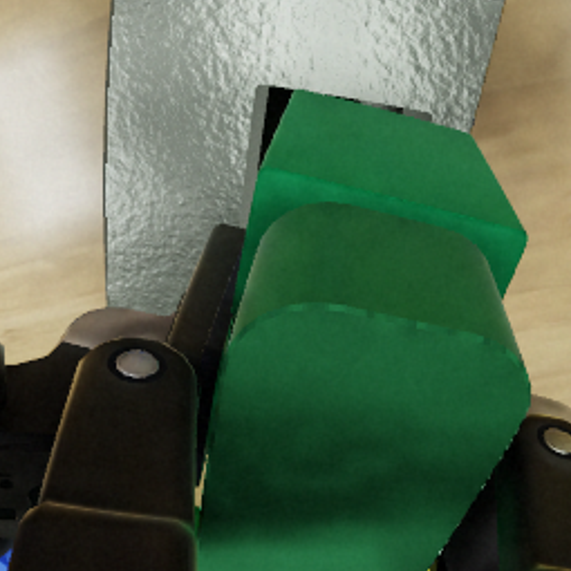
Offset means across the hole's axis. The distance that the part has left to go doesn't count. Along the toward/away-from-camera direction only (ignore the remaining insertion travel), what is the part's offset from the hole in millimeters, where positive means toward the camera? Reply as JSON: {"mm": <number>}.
{"mm": 1.6}
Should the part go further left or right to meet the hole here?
left
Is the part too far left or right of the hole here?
right
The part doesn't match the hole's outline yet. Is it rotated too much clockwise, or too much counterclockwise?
It's rotated too much clockwise.
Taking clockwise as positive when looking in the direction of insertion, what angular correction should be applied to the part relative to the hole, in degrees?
-4°
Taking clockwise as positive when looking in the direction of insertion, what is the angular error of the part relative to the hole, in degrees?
4°
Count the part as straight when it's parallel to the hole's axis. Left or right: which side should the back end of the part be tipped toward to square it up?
Right
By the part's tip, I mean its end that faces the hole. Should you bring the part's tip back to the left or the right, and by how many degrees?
The left, 2°
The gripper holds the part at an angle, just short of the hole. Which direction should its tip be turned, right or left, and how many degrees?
Left, 2 degrees
